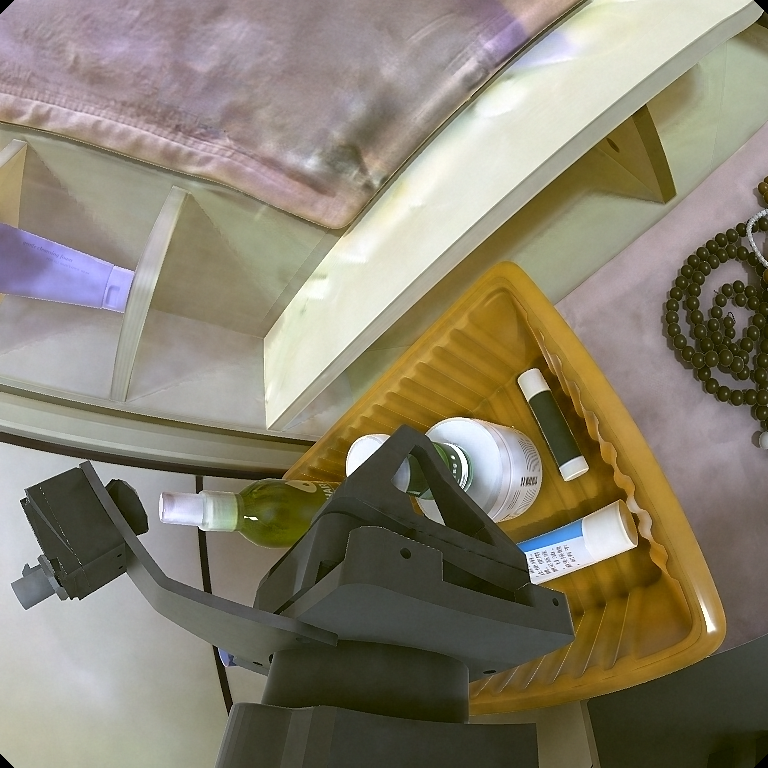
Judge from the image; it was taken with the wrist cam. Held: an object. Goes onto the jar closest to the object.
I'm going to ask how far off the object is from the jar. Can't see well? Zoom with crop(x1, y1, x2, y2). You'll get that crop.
crop(340, 400, 470, 530)
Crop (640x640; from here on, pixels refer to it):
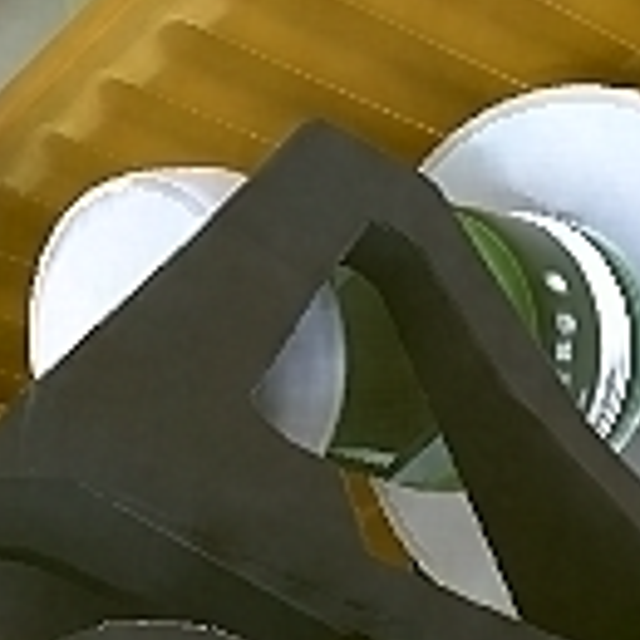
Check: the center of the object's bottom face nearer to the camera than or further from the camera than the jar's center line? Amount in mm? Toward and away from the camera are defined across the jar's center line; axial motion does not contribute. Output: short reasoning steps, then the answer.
Leading end at (216, 342), jar at (367, 347)
Gap along the axis ≈ 18.1 mm
Pushed straight on, it lands at (355, 350)
Its miss has a component of 11.9 px further from the camera
Scale that way ≈ 7.45 px/mm
Offset = 11.9 / 7.45 = 1.6 mm
=> Further, 1.6 mm
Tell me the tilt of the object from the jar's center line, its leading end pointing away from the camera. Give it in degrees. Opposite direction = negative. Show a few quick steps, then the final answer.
If it were straight, the object would be seen about 48° from end-on
It's seen about 46° from end-on
Its tail end leans 48 - 46 = 2° nearer to the camera, so its leading end points further from the camera
=> 2
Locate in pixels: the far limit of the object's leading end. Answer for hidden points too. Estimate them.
(100, 335)
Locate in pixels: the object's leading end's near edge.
(348, 349)
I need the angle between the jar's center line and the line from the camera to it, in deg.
44°
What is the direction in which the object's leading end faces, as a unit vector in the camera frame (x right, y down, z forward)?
[0.72, 0.07, 0.69]
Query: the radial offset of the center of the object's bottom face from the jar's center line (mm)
1.6 mm
